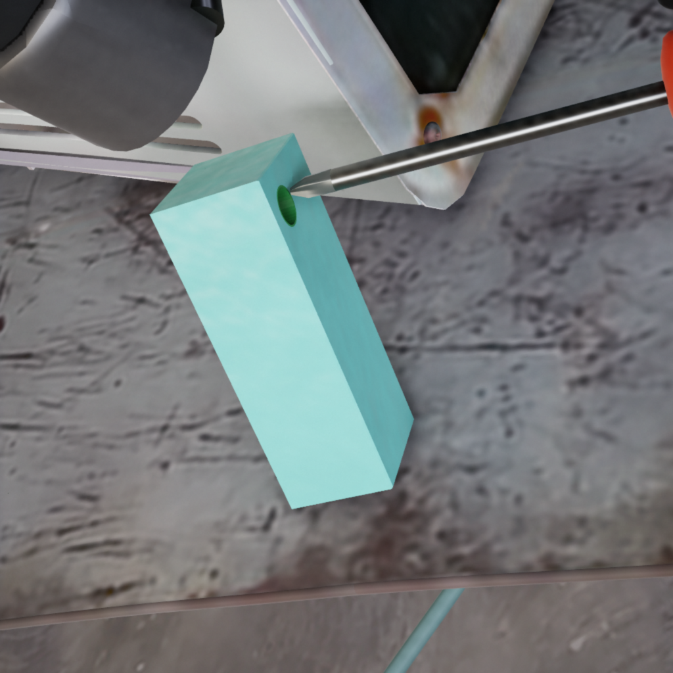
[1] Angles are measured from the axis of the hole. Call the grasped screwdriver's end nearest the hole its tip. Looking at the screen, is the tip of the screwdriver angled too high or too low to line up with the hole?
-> Too high
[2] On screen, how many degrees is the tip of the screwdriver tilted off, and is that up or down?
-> 2°, up
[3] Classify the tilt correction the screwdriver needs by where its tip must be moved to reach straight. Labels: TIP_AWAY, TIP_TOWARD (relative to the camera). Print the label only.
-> TIP_AWAY
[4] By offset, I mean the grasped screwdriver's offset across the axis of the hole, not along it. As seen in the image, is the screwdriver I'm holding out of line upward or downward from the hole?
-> upward
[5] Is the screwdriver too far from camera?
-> Yes
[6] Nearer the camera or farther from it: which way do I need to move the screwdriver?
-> Nearer the camera.
